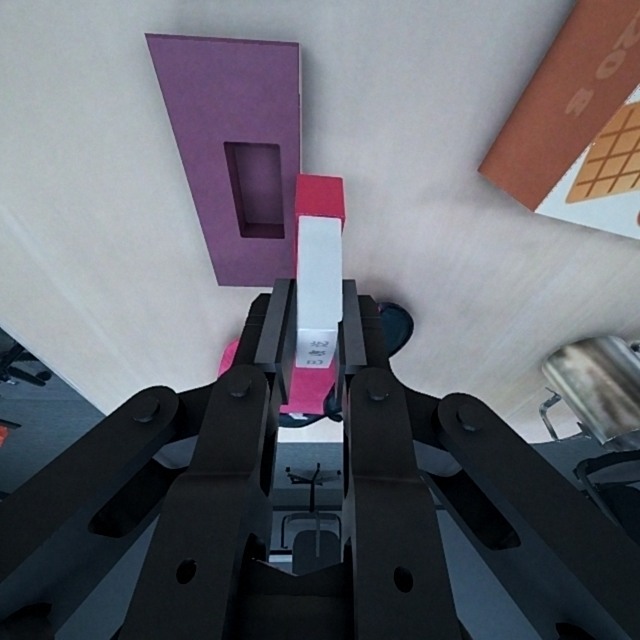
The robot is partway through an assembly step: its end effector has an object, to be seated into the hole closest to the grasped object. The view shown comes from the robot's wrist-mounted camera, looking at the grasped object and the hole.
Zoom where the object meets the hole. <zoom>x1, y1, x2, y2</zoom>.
<zoom>170, 20, 520, 370</zoom>
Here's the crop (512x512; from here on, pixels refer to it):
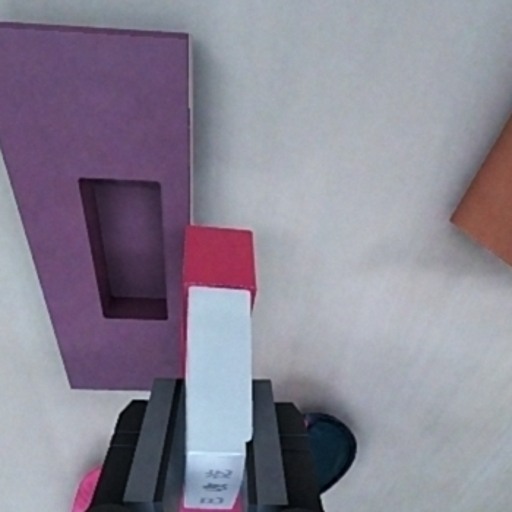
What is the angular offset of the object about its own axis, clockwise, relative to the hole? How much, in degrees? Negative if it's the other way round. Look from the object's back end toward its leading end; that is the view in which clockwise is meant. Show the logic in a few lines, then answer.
Across its leading end, its midline runs from [184, 283] to [242, 288]
Matched to the hole, that would run from [184, 285] to [243, 287]
So it's rolled about 3° clockwise
=> 3
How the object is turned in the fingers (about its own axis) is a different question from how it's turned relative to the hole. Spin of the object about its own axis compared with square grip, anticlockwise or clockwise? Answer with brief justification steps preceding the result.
Across its leading end, its midline runs from [184, 283] to [242, 288]
Square in the fingers, that would run from [184, 286] to [243, 286]
So it's rolled about 6° clockwise
=> Clockwise
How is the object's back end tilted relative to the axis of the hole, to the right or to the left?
Right
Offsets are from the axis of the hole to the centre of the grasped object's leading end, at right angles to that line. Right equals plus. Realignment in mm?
-27.5 mm
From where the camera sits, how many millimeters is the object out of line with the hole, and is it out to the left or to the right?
27.5 mm, to the right
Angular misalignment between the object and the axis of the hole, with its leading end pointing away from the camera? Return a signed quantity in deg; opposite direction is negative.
-15
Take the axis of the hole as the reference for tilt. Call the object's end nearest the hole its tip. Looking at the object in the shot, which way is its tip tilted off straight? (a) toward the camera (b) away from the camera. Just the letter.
a
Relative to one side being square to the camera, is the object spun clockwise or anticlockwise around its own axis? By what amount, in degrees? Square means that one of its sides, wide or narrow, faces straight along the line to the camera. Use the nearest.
Clockwise, 5°
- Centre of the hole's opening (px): [128, 258]
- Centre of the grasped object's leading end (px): [214, 286]
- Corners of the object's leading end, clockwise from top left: [186, 223], [253, 229], [234, 332], [183, 329]
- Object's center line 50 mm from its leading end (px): [213, 429]
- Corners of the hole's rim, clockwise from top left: [77, 177], [160, 181], [168, 320], [103, 318]
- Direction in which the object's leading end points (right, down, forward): [0.00, -0.88, 0.48]
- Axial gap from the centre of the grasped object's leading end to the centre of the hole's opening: 15.8 mm
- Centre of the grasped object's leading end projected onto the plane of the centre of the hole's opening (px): [213, 264]
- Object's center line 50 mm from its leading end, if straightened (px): [215, 390]
